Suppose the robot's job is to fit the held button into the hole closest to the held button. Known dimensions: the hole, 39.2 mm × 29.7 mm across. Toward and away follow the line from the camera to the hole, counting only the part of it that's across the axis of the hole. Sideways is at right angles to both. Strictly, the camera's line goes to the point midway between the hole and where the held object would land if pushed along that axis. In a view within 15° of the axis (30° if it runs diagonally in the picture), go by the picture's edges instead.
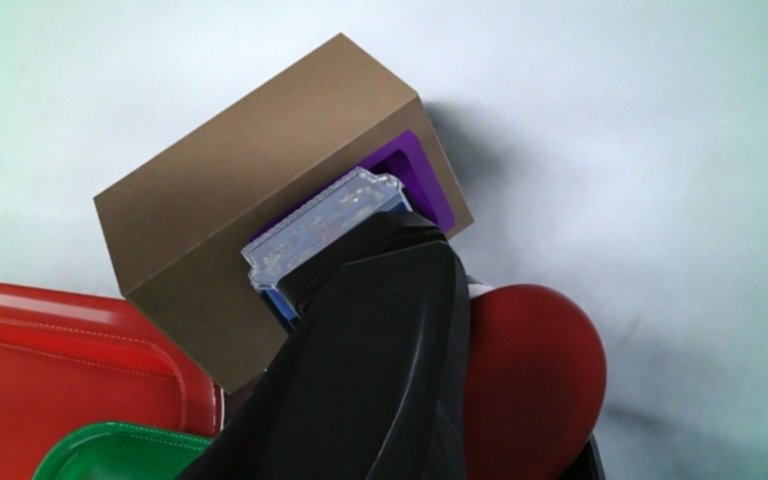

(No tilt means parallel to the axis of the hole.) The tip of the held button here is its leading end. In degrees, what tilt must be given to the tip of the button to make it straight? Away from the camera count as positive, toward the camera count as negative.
-12.0°
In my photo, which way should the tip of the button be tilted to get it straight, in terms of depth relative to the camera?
Toward the camera
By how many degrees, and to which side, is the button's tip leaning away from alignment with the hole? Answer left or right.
6.8 degrees, left
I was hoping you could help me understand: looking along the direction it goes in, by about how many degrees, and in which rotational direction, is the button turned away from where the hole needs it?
2.3° clockwise
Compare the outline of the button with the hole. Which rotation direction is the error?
Clockwise
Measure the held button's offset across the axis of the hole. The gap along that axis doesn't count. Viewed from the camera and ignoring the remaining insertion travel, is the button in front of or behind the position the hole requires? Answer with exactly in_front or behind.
in_front
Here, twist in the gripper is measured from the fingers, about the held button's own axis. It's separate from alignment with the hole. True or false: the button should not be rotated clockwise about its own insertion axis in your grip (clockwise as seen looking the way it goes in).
True
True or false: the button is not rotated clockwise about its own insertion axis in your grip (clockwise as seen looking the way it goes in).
False
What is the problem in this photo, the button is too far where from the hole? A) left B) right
A
